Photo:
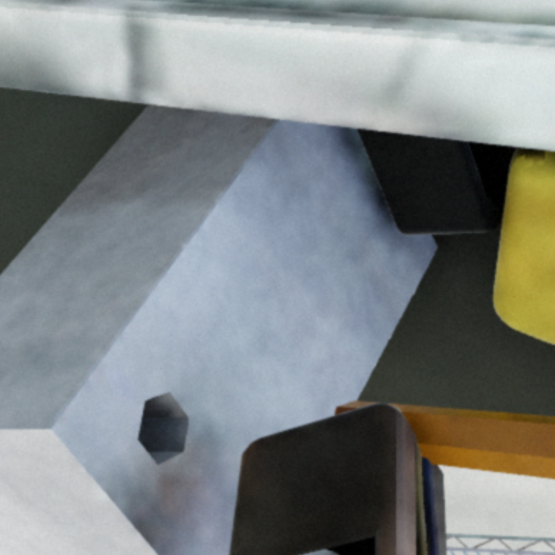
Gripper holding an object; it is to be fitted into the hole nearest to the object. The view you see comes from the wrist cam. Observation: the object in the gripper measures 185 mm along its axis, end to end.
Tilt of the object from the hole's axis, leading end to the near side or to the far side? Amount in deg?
Far side, 3°
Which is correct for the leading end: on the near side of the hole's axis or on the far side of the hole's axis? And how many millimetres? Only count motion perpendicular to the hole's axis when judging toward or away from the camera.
Far side, 4.7 mm
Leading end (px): [344, 426]
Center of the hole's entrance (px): [163, 428]
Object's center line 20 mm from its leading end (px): [478, 439]
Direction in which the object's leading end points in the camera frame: [-0.70, -0.04, 0.71]
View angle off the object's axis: 52°
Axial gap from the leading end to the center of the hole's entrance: 29.0 mm
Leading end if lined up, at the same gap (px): [322, 426]
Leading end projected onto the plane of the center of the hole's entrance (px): [186, 428]
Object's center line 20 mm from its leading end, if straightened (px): [482, 424]
